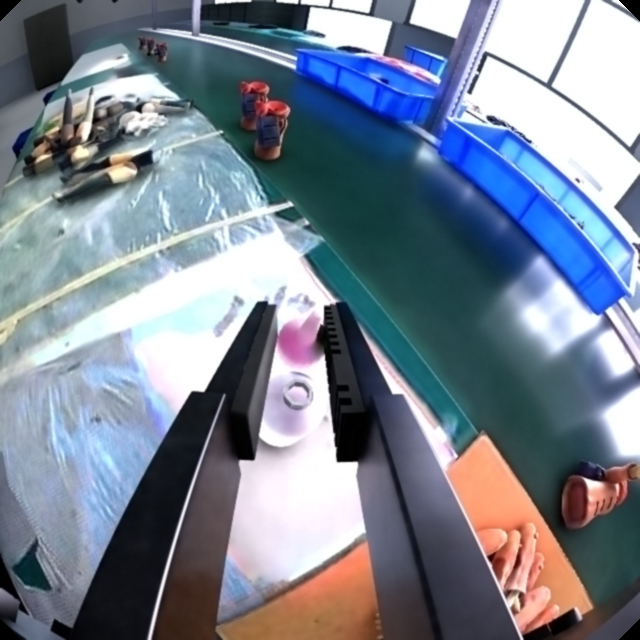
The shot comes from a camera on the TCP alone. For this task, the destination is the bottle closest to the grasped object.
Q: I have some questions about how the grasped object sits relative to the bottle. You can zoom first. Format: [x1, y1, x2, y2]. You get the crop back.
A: [190, 240, 430, 480]
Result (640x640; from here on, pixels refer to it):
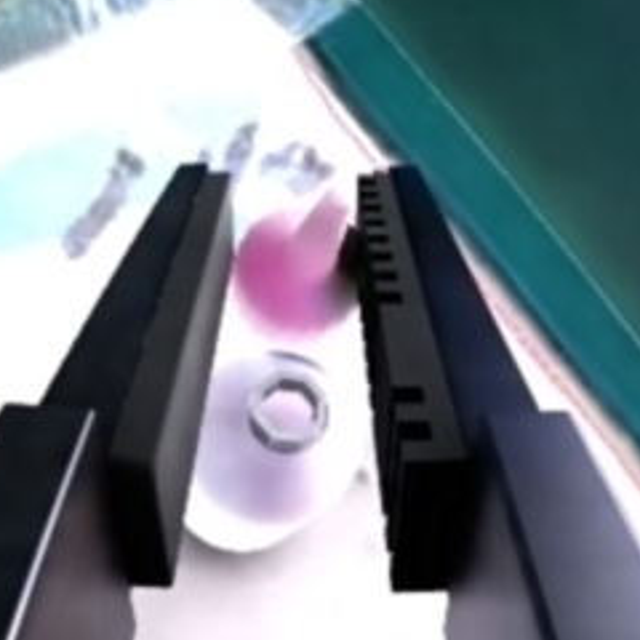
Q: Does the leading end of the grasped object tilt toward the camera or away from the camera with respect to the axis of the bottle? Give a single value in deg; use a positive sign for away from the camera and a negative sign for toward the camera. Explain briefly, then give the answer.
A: If it were straight, the grasped object would be seen about 27° from end-on
It's seen about 15° from end-on
Its tail end leans 27 - 15 = 12° toward the camera, so its leading end points away from the camera
Answer: 12
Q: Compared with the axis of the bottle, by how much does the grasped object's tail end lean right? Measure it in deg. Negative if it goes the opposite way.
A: 4
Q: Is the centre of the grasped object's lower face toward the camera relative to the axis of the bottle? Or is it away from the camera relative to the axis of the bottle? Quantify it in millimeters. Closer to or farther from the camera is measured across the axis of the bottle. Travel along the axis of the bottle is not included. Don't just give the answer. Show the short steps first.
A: Leading end at (291, 285), bottle at (289, 405)
Gap along the axis ≈ 32.7 mm
Pushed straight on, it lands at (272, 371)
Its miss has a component of 28.6 px away from the camera
Scale that way ≈ 5.66 px/mm
Offset = 28.6 / 5.66 = 5.1 mm
Answer: away, 5.1 mm
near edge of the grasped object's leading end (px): (274, 346)
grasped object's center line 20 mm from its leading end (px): (313, 241)
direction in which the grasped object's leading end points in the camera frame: [-0.18, 0.32, 0.93]
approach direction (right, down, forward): [-0.16, 0.52, 0.84]
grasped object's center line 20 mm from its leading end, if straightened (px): (310, 205)
